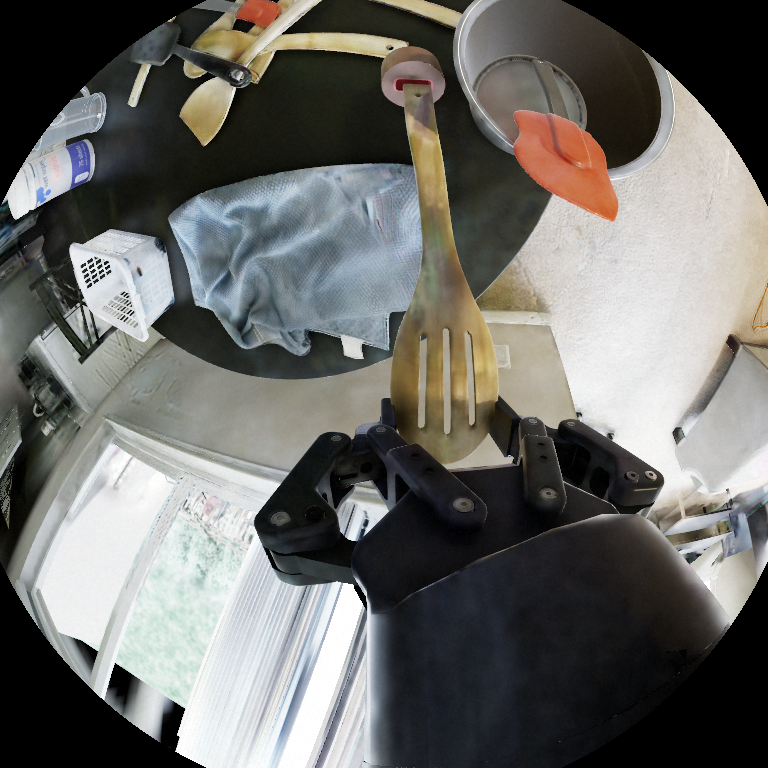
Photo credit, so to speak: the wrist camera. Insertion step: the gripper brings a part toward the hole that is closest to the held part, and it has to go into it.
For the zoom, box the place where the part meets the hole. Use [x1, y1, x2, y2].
[360, 60, 460, 160]
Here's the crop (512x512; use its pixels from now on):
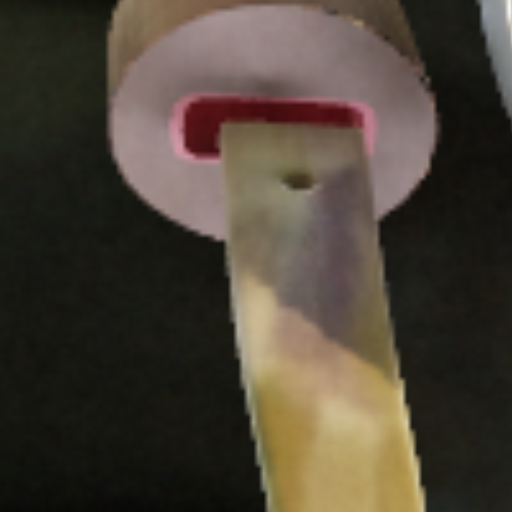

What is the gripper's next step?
Tilt the part's tail end 4° toward the viewer, pivoting on its leading end. Move the part 3 mm to the left. Then push it straight in.
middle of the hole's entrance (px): [273, 130]
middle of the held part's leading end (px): [291, 133]
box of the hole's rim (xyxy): [181, 98, 364, 162]
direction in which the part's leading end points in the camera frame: [-0.02, -1.00, -0.01]
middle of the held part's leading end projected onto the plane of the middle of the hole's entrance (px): [290, 128]
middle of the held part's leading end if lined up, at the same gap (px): [274, 135]
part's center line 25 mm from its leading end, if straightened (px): [302, 199]
